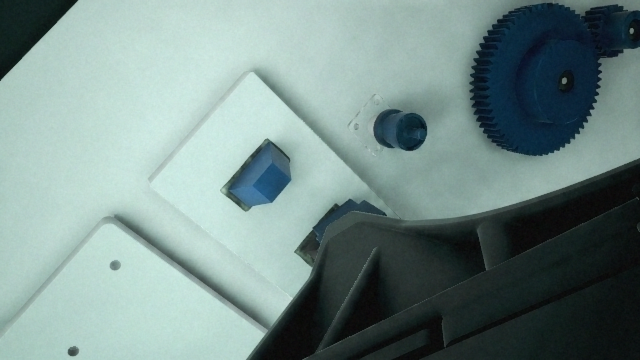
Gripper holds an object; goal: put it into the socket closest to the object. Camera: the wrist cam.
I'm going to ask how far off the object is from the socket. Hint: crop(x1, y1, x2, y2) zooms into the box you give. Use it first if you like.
crop(250, 160, 390, 300)
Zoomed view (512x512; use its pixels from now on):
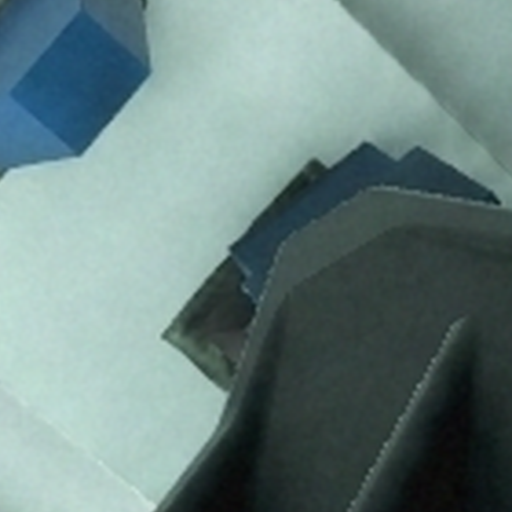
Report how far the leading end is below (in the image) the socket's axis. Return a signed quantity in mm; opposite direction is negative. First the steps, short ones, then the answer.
Leading end at x=319, y=227, socket at x=288, y=288
Gap along the axis ≈ 3.0 mm
Pushed straight in, it lands at x=307, y=219
Its miss has a component of 66.4 px toward the top of the picture
Scale that way ≈ 9.56 px/mm
Offset = 66.4 / 9.56 = 6.9 mm
=> -6.9
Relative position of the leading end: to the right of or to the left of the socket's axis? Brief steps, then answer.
Leading end at x=319, y=227, socket at x=288, y=288
Gap along the axis ≈ 3.0 mm
Pushed straight in, it lands at x=307, y=219
Its miss has a component of 18.2 px right
Scale that way ≈ 9.16 px/mm
Offset = 18.2 / 9.16 = 2.0 mm
=> Right
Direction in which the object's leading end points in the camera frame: [-0.33, -0.22, 0.92]
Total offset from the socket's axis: 7.2 mm
